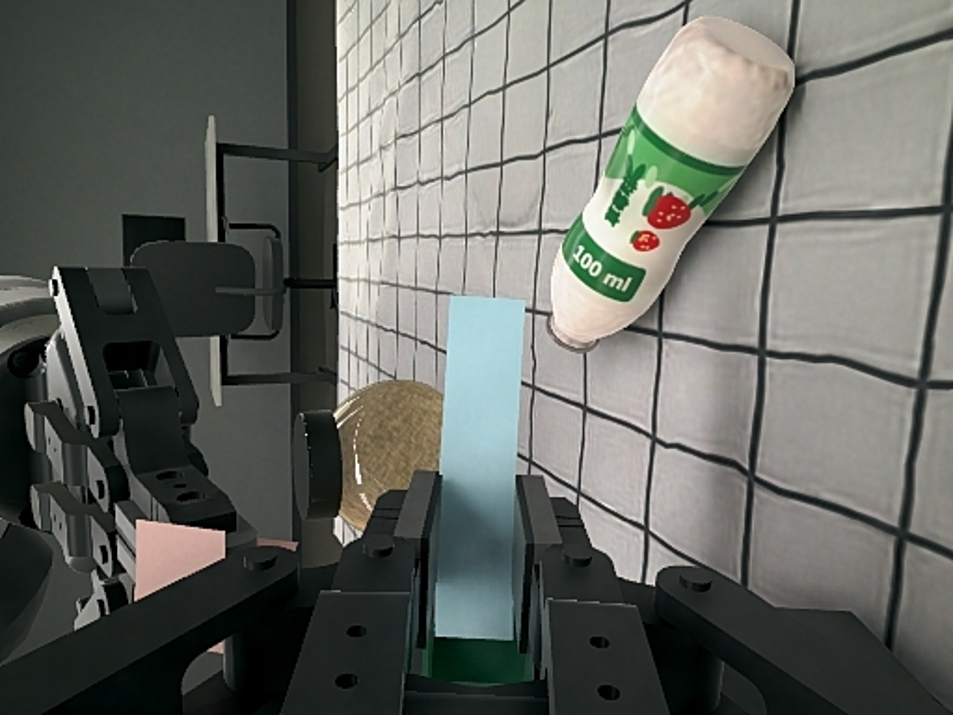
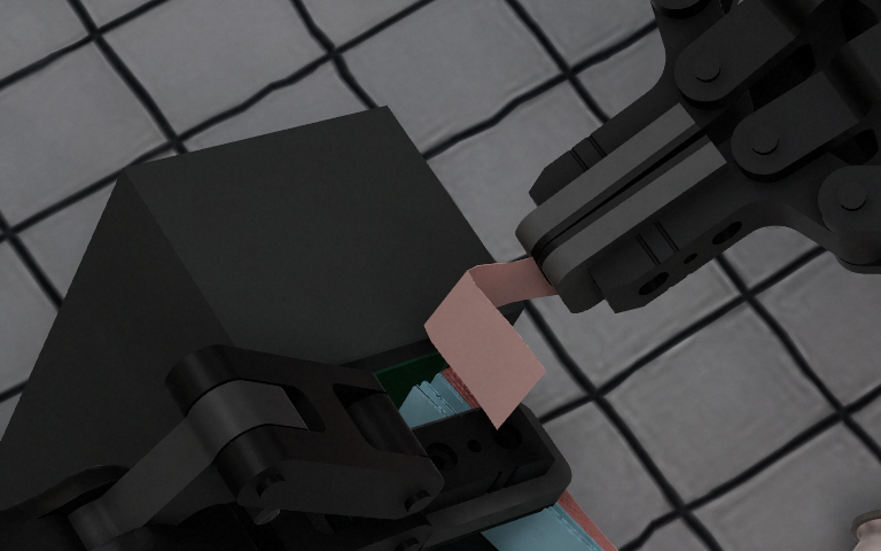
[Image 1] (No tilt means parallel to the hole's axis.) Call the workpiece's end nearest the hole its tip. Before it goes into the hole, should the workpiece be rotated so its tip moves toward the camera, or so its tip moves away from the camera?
It should be rotated so its tip moves away from the camera.

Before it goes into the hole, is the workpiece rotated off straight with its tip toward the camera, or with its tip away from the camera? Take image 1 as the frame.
It's rotated with its tip toward the camera.

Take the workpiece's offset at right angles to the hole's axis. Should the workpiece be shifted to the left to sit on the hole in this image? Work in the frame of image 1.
No

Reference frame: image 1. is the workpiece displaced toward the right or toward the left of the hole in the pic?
toward the left

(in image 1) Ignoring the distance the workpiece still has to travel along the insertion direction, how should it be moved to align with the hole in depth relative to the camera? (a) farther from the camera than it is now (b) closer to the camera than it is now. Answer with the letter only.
b
